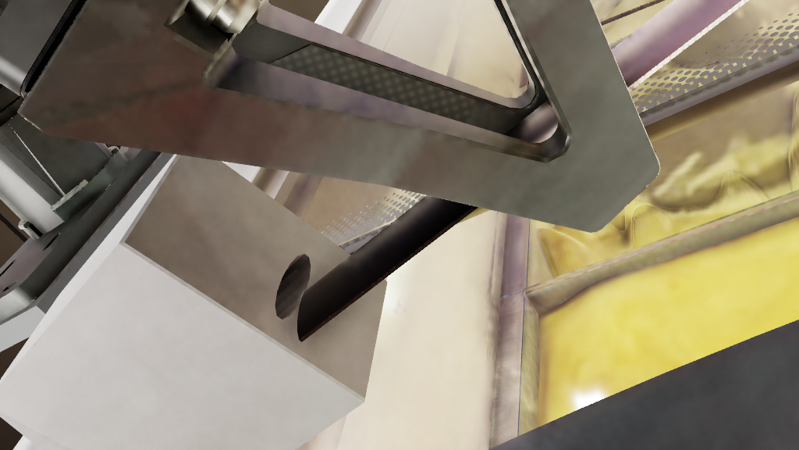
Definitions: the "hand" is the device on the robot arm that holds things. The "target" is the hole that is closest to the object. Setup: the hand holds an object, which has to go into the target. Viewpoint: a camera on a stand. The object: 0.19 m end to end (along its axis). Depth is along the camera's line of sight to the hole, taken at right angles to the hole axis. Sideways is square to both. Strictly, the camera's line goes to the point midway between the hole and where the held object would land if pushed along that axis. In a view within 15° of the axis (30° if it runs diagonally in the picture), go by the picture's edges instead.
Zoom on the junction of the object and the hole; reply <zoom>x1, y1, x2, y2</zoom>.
<zoom>180, 100, 530, 450</zoom>
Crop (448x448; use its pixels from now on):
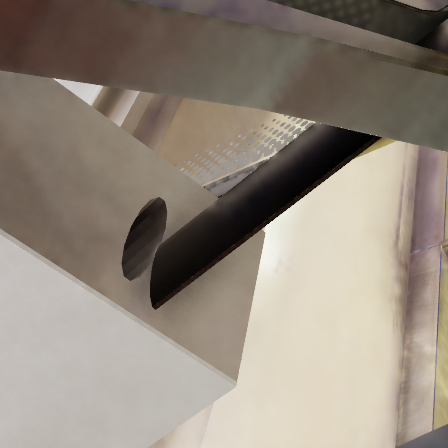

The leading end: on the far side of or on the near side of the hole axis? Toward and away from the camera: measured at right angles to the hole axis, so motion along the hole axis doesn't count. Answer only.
Near side

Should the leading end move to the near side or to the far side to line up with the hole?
Far side

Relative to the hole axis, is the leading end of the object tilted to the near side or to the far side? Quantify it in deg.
15.6° to the near side

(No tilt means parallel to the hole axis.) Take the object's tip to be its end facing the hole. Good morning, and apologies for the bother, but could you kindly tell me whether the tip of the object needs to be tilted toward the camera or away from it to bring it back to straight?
Away
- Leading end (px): x=159, y=274
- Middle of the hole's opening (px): x=145, y=236
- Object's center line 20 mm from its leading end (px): x=267, y=190
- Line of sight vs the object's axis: 64.4°
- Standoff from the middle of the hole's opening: 4.5 mm
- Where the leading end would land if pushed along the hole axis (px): x=140, y=290
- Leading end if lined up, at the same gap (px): x=163, y=220
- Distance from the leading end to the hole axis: 9.9 mm
